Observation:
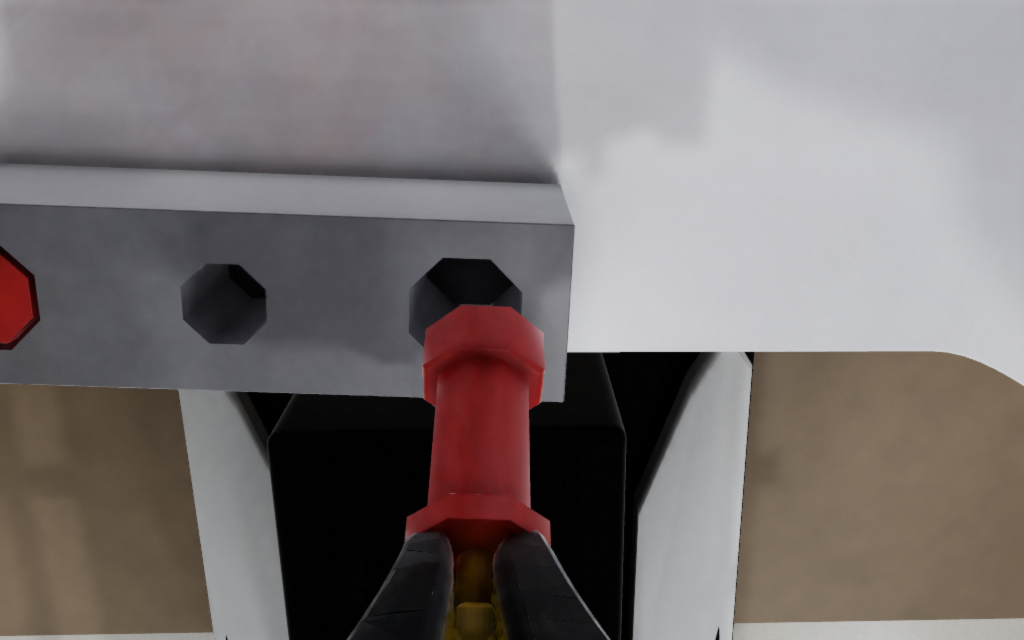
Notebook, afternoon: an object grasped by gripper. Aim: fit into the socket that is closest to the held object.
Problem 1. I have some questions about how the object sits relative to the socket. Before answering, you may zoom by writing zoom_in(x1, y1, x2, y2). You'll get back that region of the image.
zoom_in(200, 40, 770, 610)
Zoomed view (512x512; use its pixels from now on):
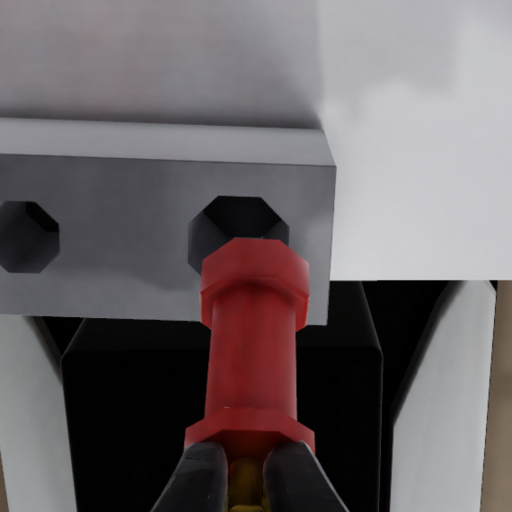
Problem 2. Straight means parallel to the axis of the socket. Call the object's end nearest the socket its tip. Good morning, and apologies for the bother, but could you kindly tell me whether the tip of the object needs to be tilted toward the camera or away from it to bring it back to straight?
Away
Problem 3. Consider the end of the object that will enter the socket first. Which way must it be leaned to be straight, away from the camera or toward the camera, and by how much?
Away from the camera, 26°
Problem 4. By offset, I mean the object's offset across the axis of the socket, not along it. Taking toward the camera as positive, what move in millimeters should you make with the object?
-2.9 mm
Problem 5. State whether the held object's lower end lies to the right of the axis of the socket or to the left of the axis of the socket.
Right
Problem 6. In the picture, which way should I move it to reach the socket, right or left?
left
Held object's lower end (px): (255, 272)
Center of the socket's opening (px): (238, 245)
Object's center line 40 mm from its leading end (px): (249, 466)
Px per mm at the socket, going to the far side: 4.5
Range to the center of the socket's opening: 17.1 cm
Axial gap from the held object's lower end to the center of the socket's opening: 24.1 mm
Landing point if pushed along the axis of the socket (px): (258, 234)
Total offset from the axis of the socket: 4.9 mm
